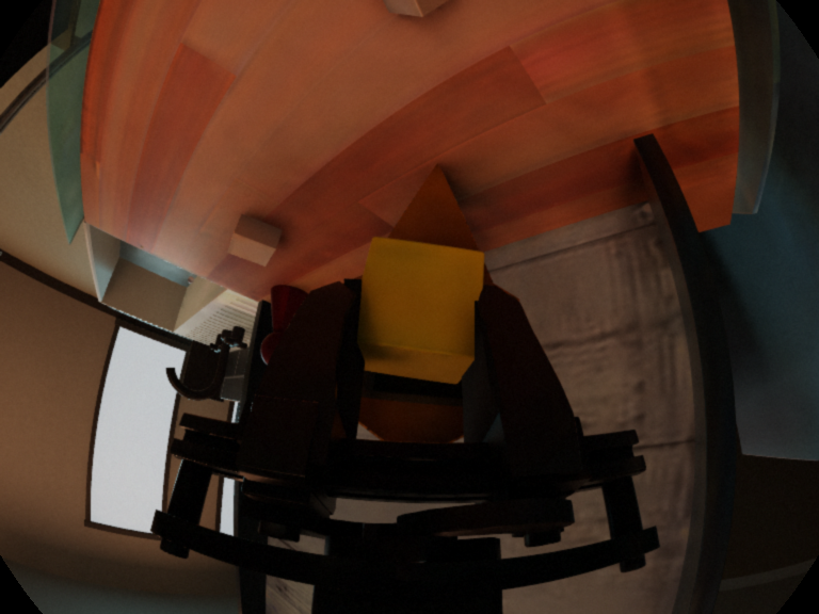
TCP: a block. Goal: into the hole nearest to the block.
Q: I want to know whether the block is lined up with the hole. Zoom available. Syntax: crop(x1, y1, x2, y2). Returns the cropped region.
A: crop(260, 200, 500, 440)
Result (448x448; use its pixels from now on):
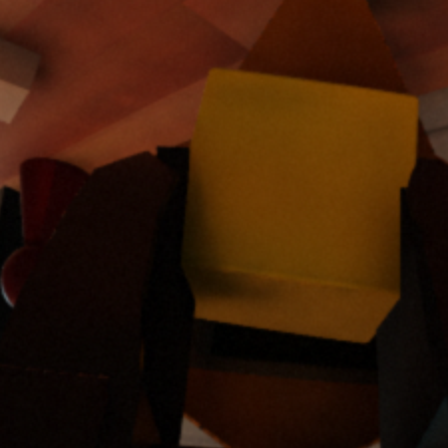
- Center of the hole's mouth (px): [302, 267]
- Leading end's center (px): [291, 248]
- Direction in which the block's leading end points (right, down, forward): [-0.02, 0.41, 0.91]
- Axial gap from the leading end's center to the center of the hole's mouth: 3.6 mm
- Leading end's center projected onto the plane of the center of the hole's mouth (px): [292, 255]
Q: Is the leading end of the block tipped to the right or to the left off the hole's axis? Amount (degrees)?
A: Left, 4°
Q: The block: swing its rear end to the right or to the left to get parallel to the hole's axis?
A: Left
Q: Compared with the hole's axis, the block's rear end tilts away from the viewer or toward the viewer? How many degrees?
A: 0°
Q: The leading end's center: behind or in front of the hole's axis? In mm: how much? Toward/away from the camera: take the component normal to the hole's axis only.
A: Behind, 2.3 mm
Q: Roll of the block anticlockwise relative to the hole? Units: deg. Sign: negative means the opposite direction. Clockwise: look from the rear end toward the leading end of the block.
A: -3
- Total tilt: 4°
